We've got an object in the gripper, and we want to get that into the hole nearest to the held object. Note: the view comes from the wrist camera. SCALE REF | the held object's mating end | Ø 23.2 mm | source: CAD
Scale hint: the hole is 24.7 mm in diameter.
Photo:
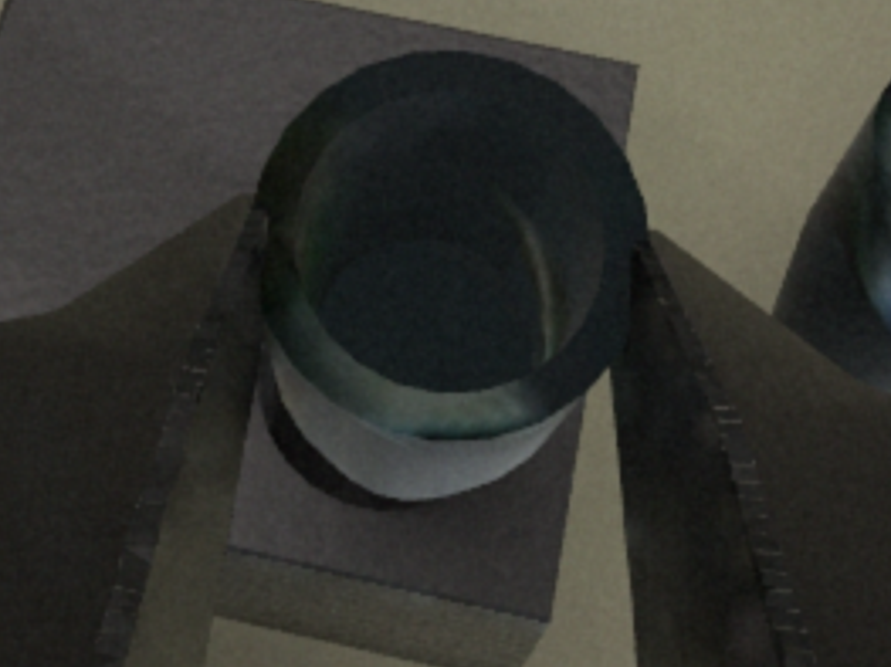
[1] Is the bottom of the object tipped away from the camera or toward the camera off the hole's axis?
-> away
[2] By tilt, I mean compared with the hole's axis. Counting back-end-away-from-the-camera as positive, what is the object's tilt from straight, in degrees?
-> -7 degrees
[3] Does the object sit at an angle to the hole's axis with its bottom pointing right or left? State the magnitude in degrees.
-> left, 1 deg
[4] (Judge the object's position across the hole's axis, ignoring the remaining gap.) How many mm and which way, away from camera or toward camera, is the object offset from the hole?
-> 3.5 mm toward the camera.
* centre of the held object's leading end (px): [412, 390]
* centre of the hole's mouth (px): [390, 377]
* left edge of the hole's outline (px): [258, 362]
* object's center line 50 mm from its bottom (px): [447, 245]
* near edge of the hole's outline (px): [375, 510]
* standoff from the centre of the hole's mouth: 8.0 mm
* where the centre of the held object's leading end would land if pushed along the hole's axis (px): [408, 416]
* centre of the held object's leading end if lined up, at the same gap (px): [392, 350]
